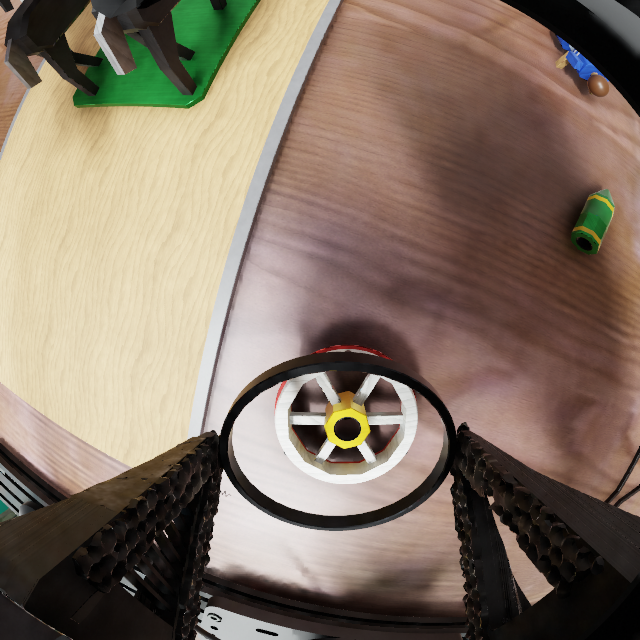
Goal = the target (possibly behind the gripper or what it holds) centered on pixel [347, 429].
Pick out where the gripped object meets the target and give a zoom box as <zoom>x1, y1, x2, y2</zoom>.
<zoom>110, 280, 430, 600</zoom>
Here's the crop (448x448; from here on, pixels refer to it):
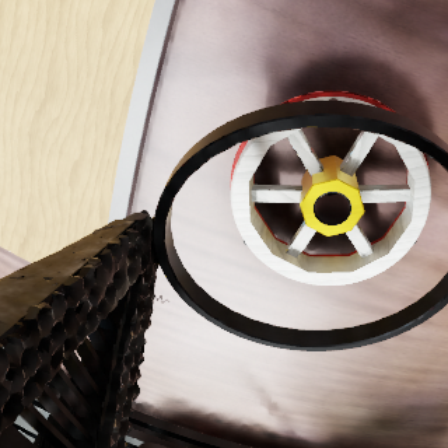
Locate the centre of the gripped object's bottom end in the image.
(319, 244)
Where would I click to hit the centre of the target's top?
(332, 209)
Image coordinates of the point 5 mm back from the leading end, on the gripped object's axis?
(319, 259)
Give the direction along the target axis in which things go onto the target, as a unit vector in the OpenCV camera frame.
[0.04, -0.09, 0.99]
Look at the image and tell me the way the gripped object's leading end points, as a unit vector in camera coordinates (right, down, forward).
[0.03, -0.34, 0.94]
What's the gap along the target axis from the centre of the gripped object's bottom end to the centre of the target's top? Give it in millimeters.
40 mm
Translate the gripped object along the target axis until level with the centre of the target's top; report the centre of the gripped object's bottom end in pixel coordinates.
(318, 181)
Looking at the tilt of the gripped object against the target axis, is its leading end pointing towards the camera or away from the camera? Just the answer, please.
Towards
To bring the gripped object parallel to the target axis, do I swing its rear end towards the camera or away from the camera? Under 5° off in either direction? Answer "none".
Towards
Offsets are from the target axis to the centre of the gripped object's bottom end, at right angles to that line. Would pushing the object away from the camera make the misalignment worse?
No
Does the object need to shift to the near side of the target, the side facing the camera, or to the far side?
far
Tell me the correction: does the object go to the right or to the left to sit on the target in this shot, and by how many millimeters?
To the right, 4 millimeters
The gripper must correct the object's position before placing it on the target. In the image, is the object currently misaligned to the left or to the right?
To the left
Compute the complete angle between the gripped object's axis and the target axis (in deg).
15°
